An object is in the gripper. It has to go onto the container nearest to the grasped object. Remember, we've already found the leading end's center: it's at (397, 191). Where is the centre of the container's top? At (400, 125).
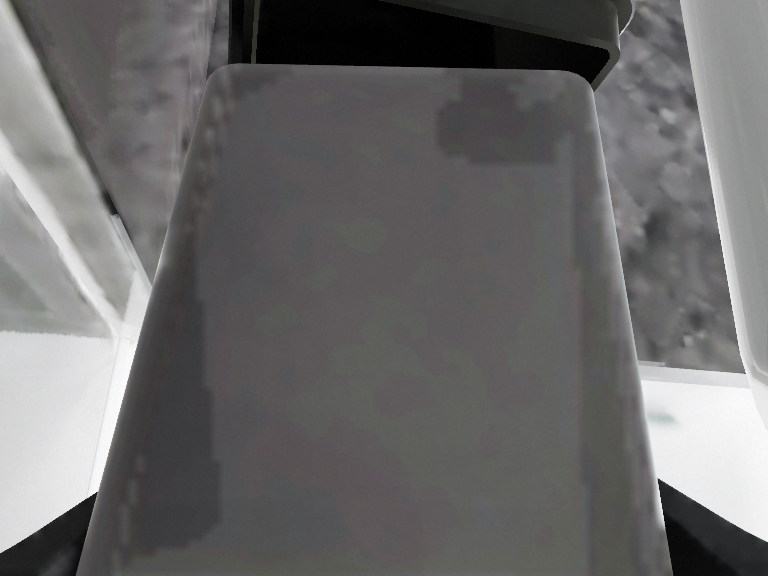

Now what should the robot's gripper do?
Tilt the object's tail end 7° away from the camera, pivoting on its leading end. Turn it 14° clockwise, as seen from its tail end. Move the object 15 mm towards the camera. Then slide it straight on.
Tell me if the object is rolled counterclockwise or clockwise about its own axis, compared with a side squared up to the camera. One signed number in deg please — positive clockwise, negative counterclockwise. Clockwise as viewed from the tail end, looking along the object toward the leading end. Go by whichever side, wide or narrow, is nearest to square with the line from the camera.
-1
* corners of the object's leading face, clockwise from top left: (196, 60), (603, 68), (531, 279), (263, 270)
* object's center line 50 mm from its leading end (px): (386, 419)
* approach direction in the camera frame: [0.04, -0.91, 0.41]
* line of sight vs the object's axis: 51°
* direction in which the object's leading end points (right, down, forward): [0.05, -0.86, 0.51]
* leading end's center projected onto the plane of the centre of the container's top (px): (397, 170)
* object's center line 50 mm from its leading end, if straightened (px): (388, 429)
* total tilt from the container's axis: 7°
